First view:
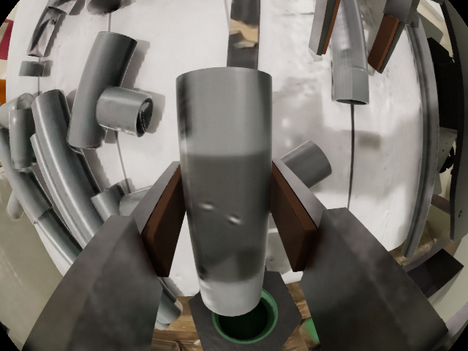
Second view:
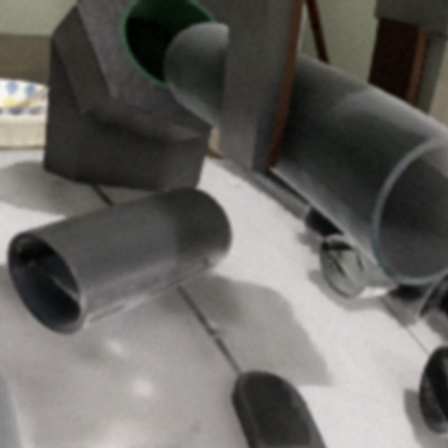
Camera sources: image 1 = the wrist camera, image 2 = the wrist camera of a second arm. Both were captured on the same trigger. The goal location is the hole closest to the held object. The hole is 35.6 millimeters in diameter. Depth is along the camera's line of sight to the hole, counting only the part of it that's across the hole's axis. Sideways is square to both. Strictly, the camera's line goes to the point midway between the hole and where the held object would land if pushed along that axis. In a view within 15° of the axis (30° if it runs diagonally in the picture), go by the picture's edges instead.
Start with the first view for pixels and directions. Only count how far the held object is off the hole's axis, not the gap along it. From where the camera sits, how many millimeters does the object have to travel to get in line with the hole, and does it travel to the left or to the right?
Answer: 7.9 mm, to the right

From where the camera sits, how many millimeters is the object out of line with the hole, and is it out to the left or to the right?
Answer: 7.9 mm, to the left

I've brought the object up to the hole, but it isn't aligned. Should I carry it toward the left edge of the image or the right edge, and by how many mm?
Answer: The right edge, 7.9 mm

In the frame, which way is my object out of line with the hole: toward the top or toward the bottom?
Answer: top

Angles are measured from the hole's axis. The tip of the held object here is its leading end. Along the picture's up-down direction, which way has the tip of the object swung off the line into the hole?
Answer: Downward

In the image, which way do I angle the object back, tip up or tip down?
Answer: Tip up
